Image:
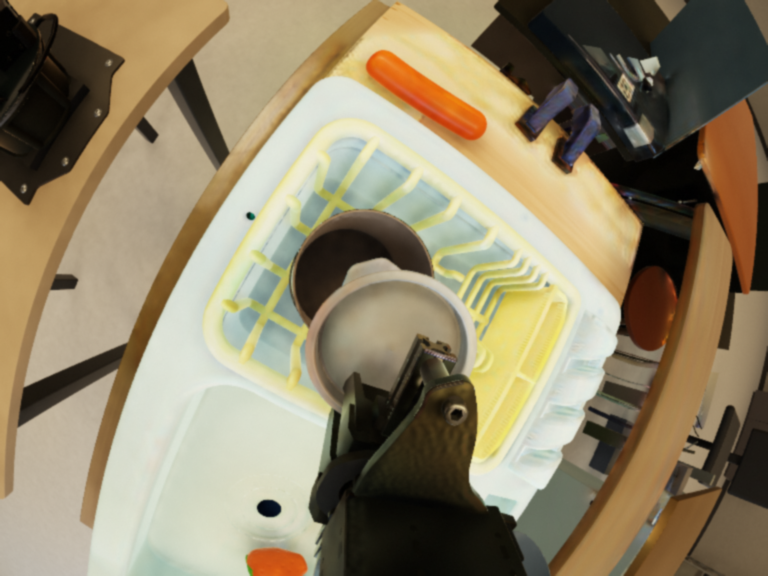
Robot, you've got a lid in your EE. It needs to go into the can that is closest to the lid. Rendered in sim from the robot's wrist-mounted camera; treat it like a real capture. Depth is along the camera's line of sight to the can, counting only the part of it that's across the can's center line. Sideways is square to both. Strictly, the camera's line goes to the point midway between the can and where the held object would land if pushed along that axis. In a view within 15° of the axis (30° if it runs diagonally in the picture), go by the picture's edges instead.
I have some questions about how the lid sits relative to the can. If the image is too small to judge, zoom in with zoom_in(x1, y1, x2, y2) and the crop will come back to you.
zoom_in(150, 120, 580, 550)
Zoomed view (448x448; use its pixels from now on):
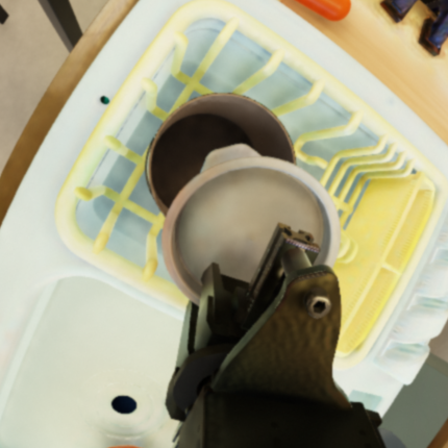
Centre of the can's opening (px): (225, 168)
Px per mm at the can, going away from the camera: 2.4
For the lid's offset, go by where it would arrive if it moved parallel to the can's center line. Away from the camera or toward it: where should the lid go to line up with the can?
Toward it
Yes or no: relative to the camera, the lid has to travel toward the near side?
Yes
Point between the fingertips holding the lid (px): (224, 295)
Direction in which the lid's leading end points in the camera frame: [-0.07, -0.26, 0.96]
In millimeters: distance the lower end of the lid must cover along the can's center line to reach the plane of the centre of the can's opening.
Unclear when looking along the axis: probably 1 to 17 mm. A side view would settle it.
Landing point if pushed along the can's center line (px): (240, 229)
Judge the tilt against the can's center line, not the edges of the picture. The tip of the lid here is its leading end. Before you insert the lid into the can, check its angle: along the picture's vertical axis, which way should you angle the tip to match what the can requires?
Down
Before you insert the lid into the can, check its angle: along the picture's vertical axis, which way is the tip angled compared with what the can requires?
Up
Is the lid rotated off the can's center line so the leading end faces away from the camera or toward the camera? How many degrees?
Away, 6 degrees
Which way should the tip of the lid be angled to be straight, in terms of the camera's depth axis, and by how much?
Toward the camera, 6°
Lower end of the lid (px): (250, 235)
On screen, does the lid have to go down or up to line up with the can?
Up
